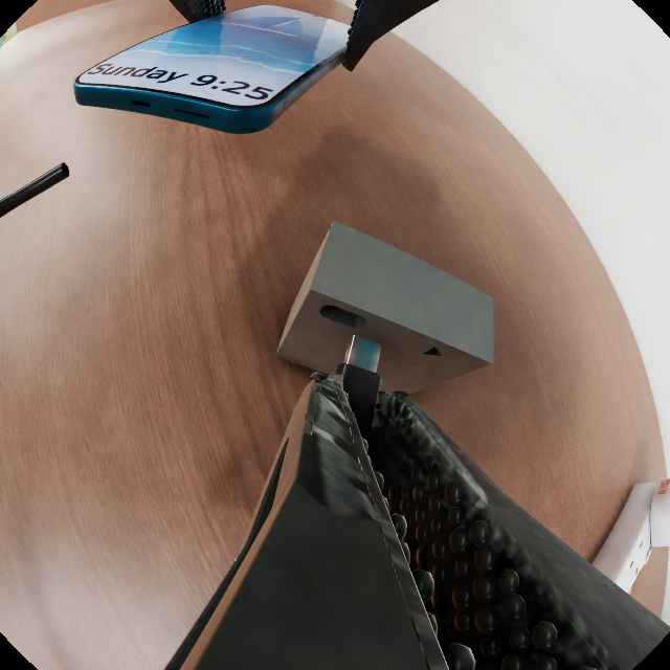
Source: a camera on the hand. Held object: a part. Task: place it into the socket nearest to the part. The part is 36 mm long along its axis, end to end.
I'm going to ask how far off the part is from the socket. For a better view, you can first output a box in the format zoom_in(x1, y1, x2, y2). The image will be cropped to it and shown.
zoom_in(250, 280, 420, 450)
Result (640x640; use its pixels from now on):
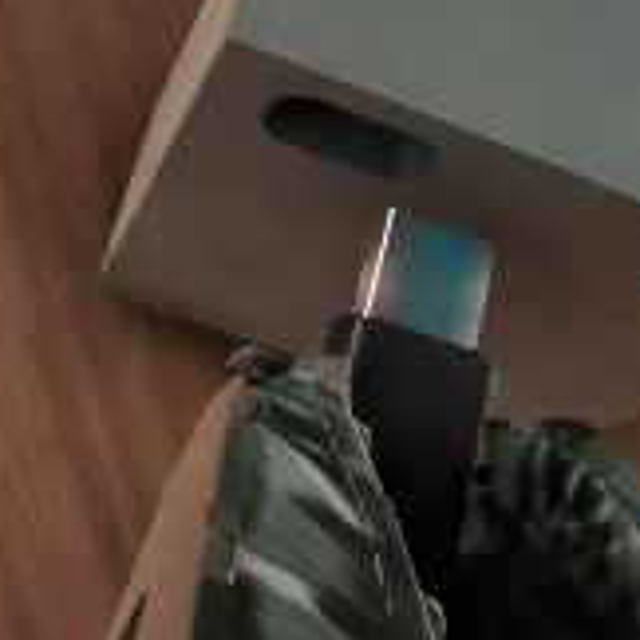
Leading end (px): (437, 229)
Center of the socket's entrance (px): (353, 142)
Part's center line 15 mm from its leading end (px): (386, 450)
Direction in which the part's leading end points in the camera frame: [0.24, -0.89, 0.38]
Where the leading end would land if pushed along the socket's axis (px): (446, 184)
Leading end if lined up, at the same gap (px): (341, 187)
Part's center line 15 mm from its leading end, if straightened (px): (389, 448)
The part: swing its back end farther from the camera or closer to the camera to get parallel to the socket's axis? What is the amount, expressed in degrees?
Closer, 2°
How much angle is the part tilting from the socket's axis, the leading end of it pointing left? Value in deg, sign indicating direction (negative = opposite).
0
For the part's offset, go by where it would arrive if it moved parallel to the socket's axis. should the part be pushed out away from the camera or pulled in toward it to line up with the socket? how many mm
pulled in toward the camera, 2.8 mm
